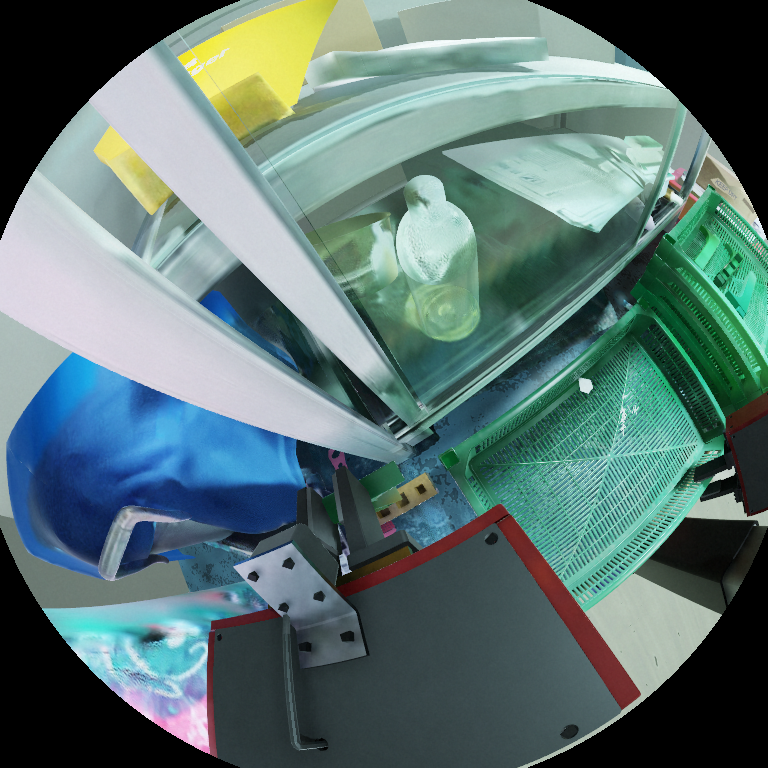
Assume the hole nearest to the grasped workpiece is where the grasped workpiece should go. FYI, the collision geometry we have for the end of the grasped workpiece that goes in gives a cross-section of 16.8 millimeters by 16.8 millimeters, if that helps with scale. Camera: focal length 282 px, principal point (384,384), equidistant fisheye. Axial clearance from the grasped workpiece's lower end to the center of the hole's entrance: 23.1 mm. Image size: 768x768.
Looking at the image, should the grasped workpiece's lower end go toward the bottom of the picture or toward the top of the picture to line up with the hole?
Down

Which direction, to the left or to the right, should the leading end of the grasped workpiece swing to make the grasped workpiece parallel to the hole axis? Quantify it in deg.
Right, 5°

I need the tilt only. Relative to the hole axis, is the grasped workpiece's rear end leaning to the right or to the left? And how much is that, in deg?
Right, 5°

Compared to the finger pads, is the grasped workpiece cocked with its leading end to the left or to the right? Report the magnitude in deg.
0°

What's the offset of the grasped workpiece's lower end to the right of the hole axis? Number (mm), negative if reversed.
-4.9

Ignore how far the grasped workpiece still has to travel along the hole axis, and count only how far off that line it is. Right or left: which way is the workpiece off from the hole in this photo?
It's off to the left.
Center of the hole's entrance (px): (401,500)
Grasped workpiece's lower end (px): (393,495)
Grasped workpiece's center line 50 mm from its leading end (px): (385,497)
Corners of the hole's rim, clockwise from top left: (392,498), (403,491), (410,502), (398,509)
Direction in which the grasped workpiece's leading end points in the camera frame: [0.20, 0.34, 0.92]
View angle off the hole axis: 13°
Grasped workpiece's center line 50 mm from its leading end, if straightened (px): (381,497)
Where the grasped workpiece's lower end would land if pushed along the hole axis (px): (397,494)
